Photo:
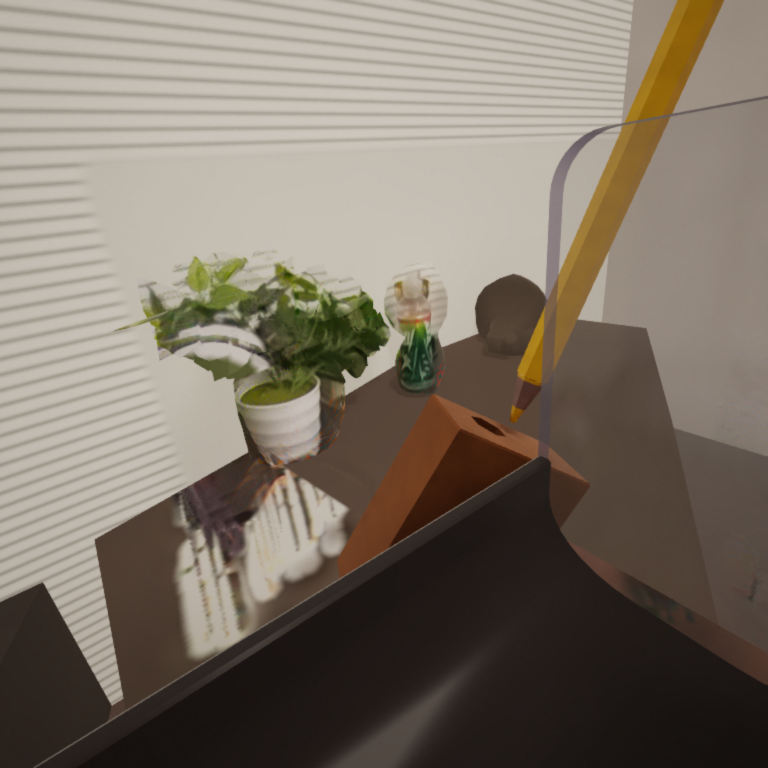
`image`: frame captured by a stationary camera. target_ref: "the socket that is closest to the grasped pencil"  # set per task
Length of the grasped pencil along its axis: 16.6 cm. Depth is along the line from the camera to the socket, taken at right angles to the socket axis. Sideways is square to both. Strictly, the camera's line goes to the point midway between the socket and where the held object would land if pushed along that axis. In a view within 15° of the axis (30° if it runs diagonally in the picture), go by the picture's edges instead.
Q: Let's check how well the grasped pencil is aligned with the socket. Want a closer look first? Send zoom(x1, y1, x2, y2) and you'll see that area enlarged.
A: zoom(420, 360, 540, 480)
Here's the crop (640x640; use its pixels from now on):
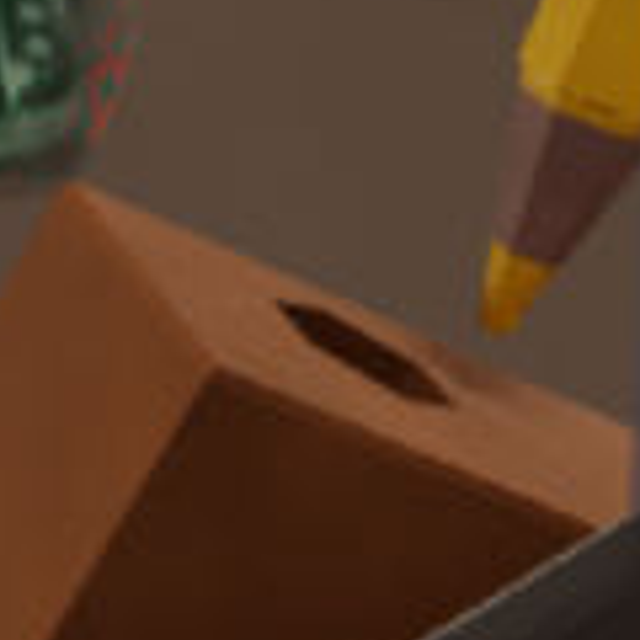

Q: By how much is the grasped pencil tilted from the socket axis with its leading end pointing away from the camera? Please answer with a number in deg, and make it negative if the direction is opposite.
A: 7

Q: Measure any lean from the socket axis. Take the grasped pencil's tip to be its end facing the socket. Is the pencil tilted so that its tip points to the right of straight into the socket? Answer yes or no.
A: yes

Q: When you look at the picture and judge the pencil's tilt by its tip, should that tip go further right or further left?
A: The tip should go further left.

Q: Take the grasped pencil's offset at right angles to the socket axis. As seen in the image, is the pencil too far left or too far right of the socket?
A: Too far right

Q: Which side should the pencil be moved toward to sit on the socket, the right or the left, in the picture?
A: left

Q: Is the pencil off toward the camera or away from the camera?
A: away from the camera

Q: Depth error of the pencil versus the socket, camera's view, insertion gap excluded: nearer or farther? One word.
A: farther
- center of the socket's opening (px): x=364, y=353
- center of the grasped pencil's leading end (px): x=492, y=329
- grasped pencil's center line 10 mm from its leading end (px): x=581, y=131
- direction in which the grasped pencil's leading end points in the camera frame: [-0.30, 0.90, 0.30]
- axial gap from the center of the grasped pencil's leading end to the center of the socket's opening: 3.1 mm
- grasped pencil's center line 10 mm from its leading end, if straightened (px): x=611, y=141
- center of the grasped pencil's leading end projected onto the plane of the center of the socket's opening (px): x=456, y=386
